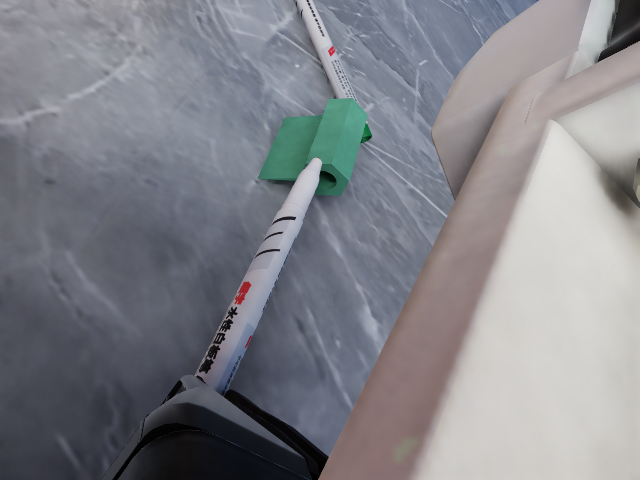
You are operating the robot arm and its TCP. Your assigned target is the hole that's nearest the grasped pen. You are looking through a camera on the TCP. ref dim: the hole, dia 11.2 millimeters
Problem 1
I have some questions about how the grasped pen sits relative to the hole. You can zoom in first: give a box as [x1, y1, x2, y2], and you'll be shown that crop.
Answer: [240, 70, 380, 210]
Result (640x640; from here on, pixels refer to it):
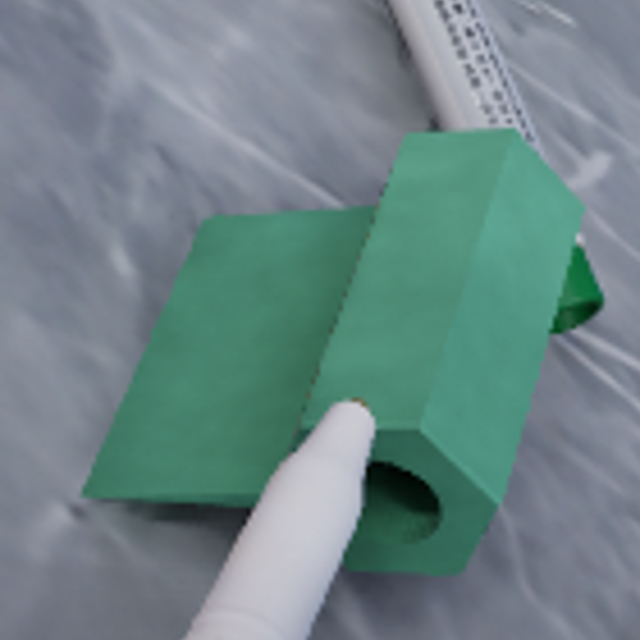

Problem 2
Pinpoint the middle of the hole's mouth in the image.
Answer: [382, 503]

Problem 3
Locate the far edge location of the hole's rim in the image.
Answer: [369, 539]

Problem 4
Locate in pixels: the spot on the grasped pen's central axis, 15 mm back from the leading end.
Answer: [303, 521]

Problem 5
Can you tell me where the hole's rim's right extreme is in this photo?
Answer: [440, 523]

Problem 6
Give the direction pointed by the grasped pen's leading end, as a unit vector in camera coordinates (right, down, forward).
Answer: [0.32, -0.77, 0.55]

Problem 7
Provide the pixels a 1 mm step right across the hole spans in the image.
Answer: 10.8

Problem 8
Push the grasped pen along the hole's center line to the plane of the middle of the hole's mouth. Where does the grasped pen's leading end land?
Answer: [362, 397]

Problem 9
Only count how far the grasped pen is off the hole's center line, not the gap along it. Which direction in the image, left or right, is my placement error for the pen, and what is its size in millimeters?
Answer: Left, 4.7 mm

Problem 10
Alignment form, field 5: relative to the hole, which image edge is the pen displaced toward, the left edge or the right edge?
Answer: Left edge

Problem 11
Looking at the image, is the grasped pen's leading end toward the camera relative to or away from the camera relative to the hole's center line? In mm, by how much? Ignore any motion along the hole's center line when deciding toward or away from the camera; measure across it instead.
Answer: Toward, 12.5 mm

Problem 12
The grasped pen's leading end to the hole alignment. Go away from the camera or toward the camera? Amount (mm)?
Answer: Away, 12.5 mm

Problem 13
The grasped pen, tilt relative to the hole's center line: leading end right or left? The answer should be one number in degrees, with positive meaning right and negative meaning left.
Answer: 5

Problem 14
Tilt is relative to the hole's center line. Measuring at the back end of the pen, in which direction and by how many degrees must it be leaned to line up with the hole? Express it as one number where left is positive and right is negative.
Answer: -5°
